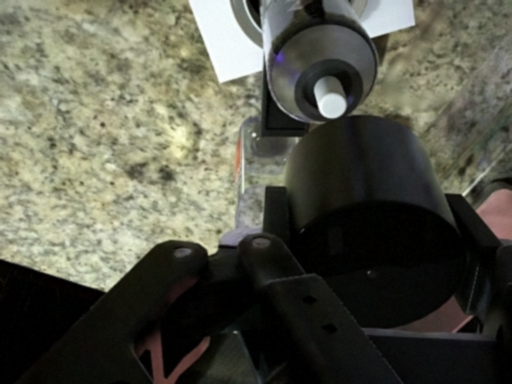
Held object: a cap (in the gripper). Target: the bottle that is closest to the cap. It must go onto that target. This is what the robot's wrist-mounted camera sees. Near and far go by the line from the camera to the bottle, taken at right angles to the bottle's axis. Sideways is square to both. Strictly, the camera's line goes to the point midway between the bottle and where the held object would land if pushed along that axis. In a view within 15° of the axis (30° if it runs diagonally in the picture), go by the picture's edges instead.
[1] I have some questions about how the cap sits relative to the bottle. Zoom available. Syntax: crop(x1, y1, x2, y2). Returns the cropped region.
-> crop(190, 10, 450, 270)
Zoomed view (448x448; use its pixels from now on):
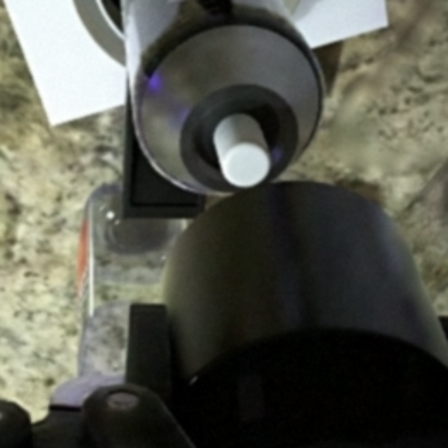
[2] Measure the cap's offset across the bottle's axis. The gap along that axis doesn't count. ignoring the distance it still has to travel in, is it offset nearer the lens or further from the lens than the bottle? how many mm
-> further from the lens, 7.9 mm
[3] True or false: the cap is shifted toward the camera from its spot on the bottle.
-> False
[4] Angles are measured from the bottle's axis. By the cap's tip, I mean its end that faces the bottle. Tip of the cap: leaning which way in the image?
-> Right
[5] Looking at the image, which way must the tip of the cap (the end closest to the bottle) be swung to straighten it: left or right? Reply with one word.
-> left
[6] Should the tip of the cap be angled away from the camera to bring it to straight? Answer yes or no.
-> no
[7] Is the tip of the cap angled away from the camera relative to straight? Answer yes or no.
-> yes
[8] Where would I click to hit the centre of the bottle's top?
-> (247, 166)
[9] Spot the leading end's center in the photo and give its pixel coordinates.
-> (285, 291)
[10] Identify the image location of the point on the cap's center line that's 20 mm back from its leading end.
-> (295, 352)
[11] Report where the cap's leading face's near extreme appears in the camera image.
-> (252, 186)
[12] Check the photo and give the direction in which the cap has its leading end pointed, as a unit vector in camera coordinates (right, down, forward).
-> [0.06, -0.59, 0.80]
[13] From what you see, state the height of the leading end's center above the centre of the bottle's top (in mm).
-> 40.9
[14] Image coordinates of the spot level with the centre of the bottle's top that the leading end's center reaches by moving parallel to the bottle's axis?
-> (254, 194)
